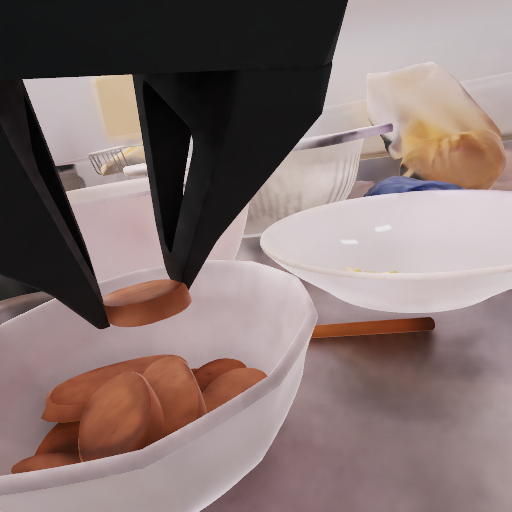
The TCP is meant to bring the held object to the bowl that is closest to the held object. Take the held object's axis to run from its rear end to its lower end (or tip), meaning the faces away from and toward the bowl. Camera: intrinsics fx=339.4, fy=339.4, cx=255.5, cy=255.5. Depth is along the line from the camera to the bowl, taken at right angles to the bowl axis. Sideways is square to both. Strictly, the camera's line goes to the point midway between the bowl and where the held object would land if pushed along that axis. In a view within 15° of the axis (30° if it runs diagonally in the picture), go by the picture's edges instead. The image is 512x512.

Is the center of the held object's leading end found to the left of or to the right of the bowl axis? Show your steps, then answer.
Lower end at [146, 307], bowl at [138, 319]
Gap along the axis ≈ 5.7 mm
Pushed straight in, it lands at [150, 323]
Its miss has a component of 10.4 px to the right
Scale that way ≈ 3.27 px/mm
Offset = 10.4 / 3.27 = 3.2 mm
Final answer: Right

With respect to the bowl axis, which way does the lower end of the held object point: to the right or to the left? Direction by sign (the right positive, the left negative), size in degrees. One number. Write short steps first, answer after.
Lower end at [146, 307]
10 mm back along its center line: [136, 277]
If it were straight, that would be at [138, 278]
The difference has a component of 0.9 px to the left
At about 3.44 px/mm, that's 0.9 / 3.44 = 0.3 mm
Its rear end leans asin(0.3 / 10) = 2° that way, so its lower end points to the right
Final answer: 2

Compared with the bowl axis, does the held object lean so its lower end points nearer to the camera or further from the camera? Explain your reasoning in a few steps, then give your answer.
If it were straight, the held object would be seen about 68° from end-on
It's seen about 80° from end-on
Its rear end leans 80 - 68 = 12° further from the camera, so its lower end points nearer to the camera
Final answer: Nearer

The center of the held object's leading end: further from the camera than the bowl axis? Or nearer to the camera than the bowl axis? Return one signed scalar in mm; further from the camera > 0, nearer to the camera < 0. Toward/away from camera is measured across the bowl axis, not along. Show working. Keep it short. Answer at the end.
Lower end at [146, 307], bowl at [138, 319]
Gap along the axis ≈ 5.7 mm
Pushed straight in, it lands at [150, 323]
Its miss has a component of 7.7 px nearer to the camera
Scale that way ≈ 1.26 px/mm
Offset = 7.7 / 1.26 = 6.1 mm
Final answer: -6.1

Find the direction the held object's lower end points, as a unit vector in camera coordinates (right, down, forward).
[0.25, 0.96, 0.12]
